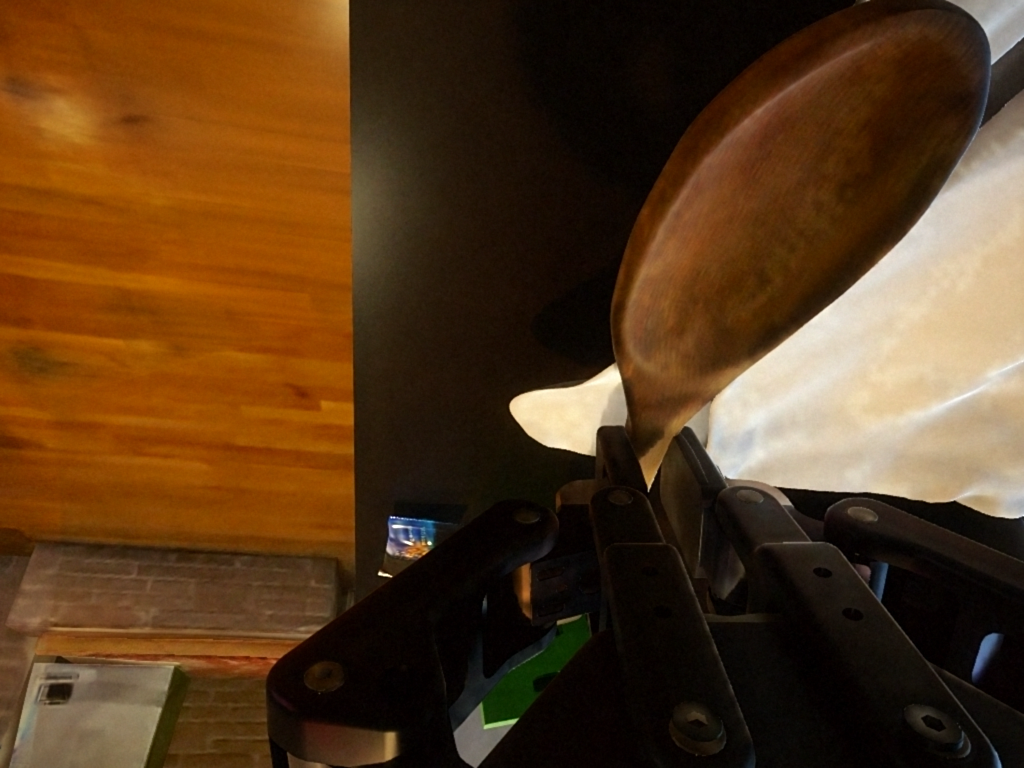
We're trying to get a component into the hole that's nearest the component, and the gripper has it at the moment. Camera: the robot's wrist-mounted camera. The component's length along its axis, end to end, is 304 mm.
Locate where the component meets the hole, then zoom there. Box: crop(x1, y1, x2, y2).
crop(480, 600, 590, 710)
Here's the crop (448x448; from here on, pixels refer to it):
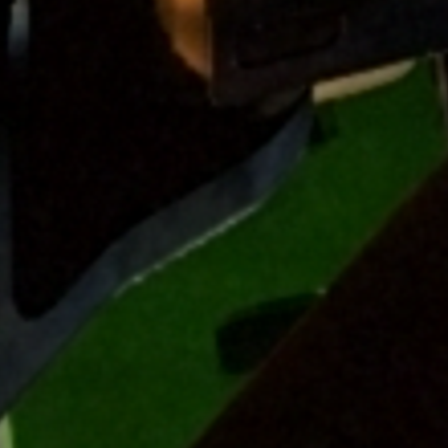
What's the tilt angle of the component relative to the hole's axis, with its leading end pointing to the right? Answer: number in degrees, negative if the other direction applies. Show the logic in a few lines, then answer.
Leading end at (315, 72)
10 mm back along its center line: (325, 53)
If it were straight, that would be at (326, 53)
The difference has a component of 1.6 px to the left
At about 8.15 px/mm, that's 1.6 / 8.15 = 0.2 mm
Its tail end leans asin(0.2 / 10) = 1° that way, so its leading end points to the right
Answer: 1
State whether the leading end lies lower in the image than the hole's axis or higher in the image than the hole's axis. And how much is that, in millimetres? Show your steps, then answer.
Leading end at (315, 72), hole at (257, 123)
Gap along the axis ≈ 70.2 mm
Pushed straight in, it lands at (251, 182)
Its miss has a component of 59.3 px toward the bottom of the picture
Scale that way ≈ 7.12 px/mm
Offset = 59.3 / 7.12 = 8.3 mm
Answer: 8.3 mm lower
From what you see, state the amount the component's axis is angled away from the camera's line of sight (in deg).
14
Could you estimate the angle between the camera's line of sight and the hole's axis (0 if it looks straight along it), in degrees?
13
